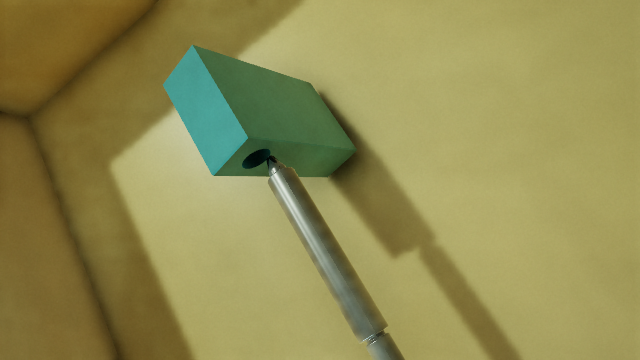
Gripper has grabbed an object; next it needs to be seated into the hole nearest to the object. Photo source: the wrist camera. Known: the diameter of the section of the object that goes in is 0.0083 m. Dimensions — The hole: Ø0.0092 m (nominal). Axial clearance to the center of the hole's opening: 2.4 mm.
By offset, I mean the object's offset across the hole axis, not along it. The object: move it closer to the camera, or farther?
Farther
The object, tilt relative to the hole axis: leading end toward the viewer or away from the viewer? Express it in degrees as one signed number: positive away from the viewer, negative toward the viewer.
1
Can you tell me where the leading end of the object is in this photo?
(269, 156)
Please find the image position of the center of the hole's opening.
(256, 158)
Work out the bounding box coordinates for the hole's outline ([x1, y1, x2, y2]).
[241, 148, 270, 168]
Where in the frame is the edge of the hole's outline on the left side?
(242, 167)
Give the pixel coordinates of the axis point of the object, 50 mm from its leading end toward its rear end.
(363, 314)
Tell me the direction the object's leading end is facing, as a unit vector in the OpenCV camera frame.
[-0.50, -0.79, 0.36]
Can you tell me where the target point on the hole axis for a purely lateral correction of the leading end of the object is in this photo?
(260, 165)
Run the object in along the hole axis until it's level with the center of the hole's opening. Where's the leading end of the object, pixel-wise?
(265, 149)
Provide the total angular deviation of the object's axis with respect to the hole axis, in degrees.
1°
